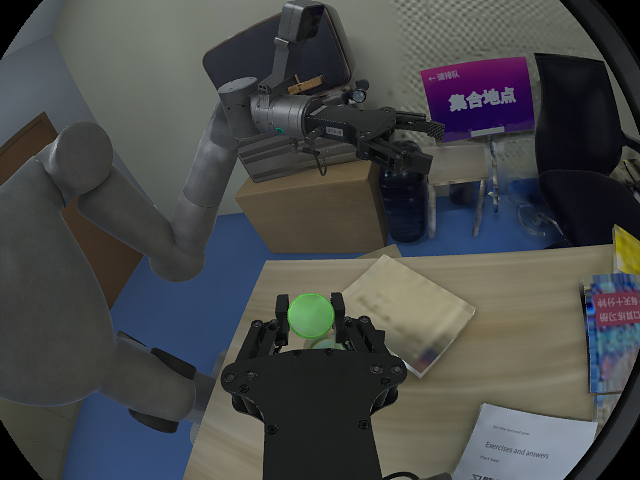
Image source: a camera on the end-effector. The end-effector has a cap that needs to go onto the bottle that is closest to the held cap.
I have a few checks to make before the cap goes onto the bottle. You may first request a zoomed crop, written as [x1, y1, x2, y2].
[240, 260, 360, 380]
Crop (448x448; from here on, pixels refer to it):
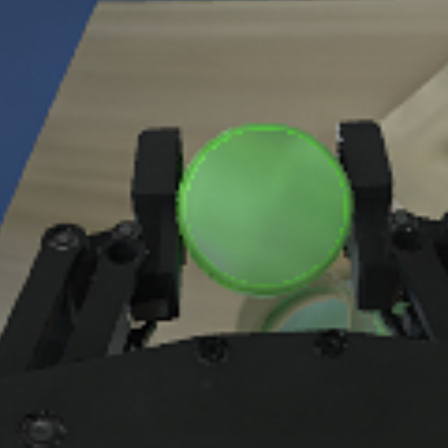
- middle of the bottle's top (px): [293, 321]
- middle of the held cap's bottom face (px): [263, 216]
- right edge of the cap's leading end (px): [344, 206]
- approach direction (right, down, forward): [0.33, 0.67, 0.67]
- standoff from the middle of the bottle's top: 17 mm
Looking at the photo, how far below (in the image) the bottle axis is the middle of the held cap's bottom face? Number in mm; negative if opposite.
-15
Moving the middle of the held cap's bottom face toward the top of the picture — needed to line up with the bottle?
no
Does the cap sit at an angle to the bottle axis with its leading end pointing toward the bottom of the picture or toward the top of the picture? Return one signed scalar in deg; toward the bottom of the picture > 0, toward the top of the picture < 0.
-21
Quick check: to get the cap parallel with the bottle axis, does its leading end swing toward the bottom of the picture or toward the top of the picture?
down
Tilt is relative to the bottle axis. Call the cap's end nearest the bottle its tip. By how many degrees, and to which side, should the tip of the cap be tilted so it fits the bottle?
20° to the right
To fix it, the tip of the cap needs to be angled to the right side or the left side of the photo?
It needs to be angled to the right side.
